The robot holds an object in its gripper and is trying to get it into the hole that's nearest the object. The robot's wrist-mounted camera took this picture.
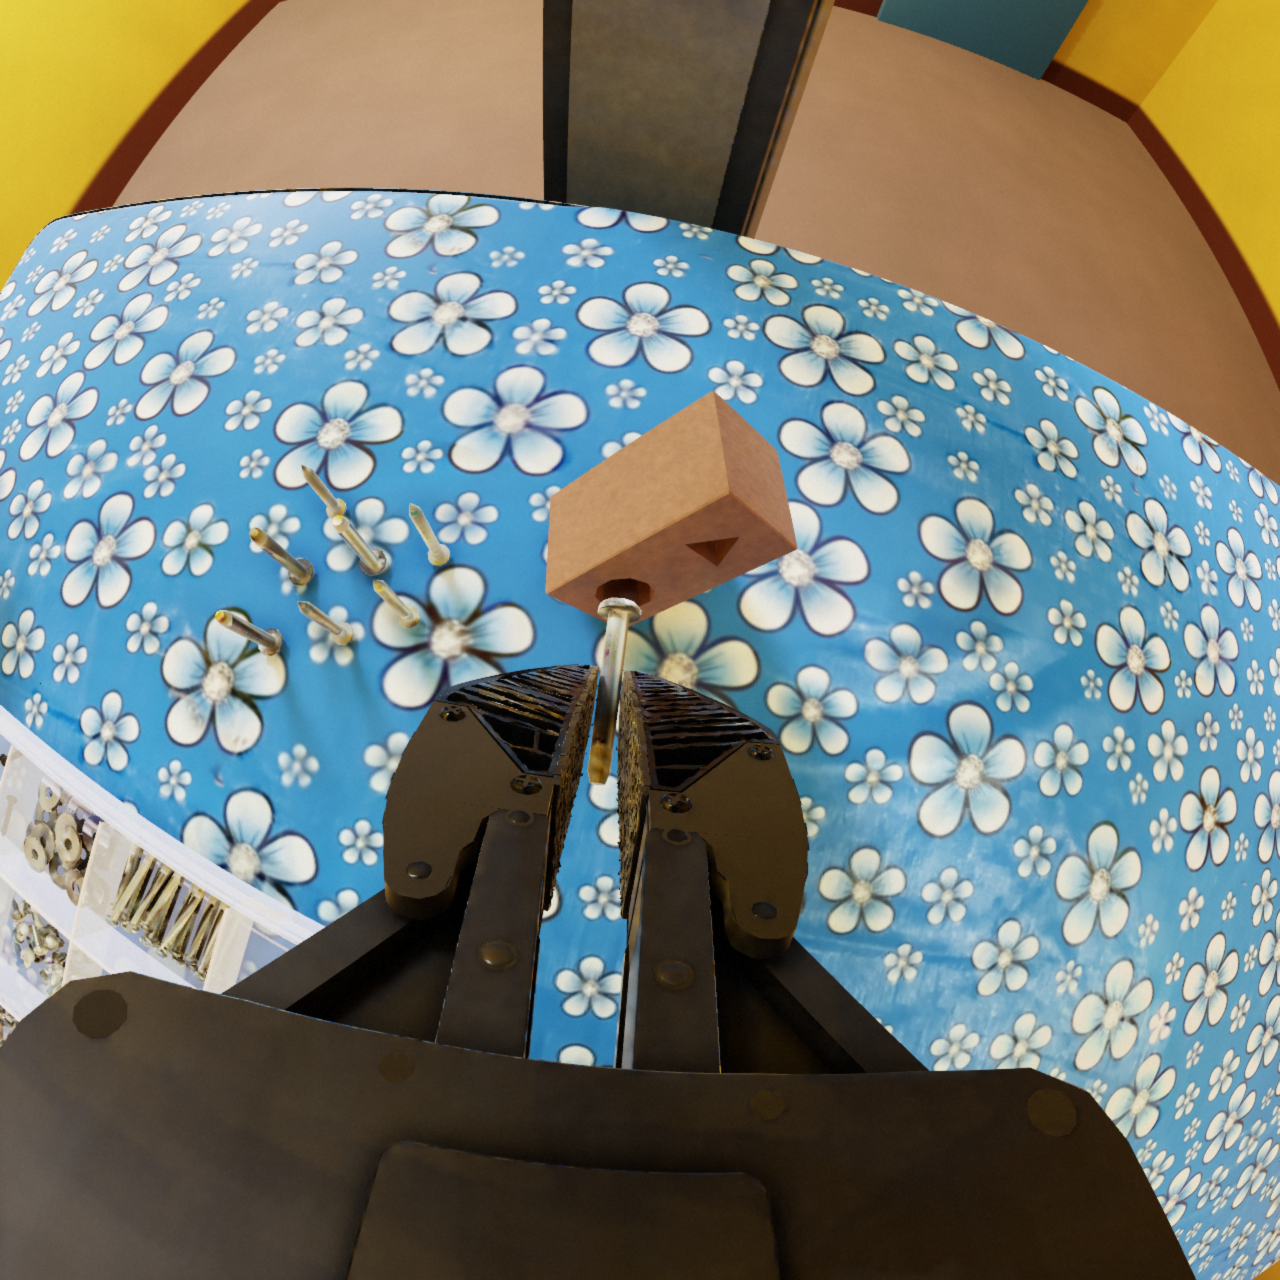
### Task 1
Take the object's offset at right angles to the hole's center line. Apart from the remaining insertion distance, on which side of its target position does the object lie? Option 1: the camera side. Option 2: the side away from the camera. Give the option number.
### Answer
1
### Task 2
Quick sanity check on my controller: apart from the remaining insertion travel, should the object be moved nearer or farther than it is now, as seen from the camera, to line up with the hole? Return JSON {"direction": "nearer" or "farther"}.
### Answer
{"direction": "farther"}
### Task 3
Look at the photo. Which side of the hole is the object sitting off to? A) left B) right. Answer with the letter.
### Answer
A
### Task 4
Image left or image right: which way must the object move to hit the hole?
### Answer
Image right
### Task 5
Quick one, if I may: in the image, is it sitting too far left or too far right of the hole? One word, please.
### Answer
left
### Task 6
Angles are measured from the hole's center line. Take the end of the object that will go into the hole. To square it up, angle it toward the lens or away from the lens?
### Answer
Away from the lens
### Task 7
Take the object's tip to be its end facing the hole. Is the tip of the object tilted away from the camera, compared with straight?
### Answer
No
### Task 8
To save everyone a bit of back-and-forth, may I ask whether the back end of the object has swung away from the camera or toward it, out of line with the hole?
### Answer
Away
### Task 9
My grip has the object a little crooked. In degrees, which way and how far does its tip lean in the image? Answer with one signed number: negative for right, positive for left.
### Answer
-8°
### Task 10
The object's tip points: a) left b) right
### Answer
b
